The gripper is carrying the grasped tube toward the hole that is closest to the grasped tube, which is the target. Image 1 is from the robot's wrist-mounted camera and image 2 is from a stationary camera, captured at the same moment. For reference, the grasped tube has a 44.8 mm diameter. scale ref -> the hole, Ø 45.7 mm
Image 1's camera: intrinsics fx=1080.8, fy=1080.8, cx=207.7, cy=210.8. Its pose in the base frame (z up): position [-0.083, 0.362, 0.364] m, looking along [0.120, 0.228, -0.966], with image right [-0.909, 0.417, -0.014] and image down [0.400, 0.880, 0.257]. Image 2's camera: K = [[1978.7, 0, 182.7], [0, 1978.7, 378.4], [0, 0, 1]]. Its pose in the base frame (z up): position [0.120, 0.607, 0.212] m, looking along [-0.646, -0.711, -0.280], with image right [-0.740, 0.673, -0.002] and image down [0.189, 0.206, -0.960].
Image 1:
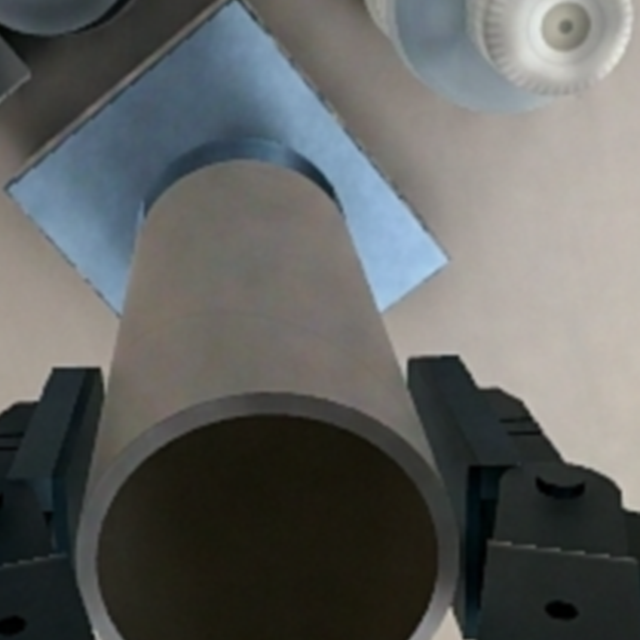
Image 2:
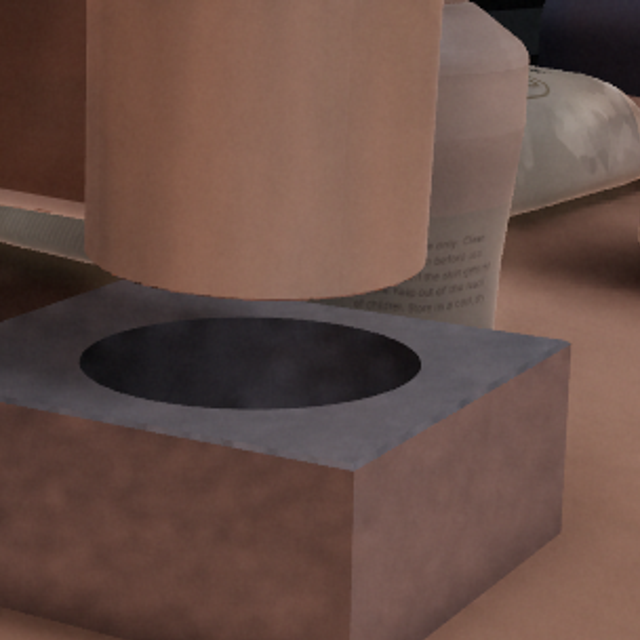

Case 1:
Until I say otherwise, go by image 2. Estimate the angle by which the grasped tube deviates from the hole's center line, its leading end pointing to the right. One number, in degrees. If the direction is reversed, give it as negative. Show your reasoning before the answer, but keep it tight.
Leading end at [254, 252]
30 mm back along its center line: [263, 23]
If it were straight, that would be at [256, 22]
The difference has a component of 6.7 px to the right
At about 7.87 px/mm, that's 6.7 / 7.87 = 0.9 mm
Its rear end leans asin(0.9 / 30) = 2° that way, so its leading end points to the left
Answer: -2

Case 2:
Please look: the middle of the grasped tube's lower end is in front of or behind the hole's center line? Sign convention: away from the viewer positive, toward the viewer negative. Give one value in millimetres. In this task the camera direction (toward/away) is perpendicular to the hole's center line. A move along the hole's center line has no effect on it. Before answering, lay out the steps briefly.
Image 2: leading end at [254, 252], hole at [249, 359]
Image 1: leading end at [243, 266], hole at [241, 241]
Let g be the gap along the axis, d the offset away from image 2's camera, and s the offset to the right in image 2
s ≈ 0.6 mm
In image 2 it looks 14.1 mm out along the axis: 0.96 g + 0.27 d = 14.1
In image 1 it looks 5.0 mm out along the axis: 0.28 g - 0.88 d + 0.38 s = 5.0
Solving: g = 14.9 mm, d = -0.7 mm
Answer: -0.7

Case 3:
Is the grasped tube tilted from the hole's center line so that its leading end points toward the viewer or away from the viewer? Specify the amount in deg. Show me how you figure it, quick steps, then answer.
If it were straight, the grasped tube would be seen about 77° from end-on
It's seen about 75° from end-on
Its rear end leans 77 - 75 = 2° toward the viewer, so its leading end points away from the viewer
Answer: away, 2°
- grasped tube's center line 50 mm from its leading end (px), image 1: [252, 378]
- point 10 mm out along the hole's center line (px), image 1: [241, 255]
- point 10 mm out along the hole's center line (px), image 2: [250, 287]
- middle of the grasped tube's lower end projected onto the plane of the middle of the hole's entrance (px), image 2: [253, 360]
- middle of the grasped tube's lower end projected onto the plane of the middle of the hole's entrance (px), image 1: [242, 245]
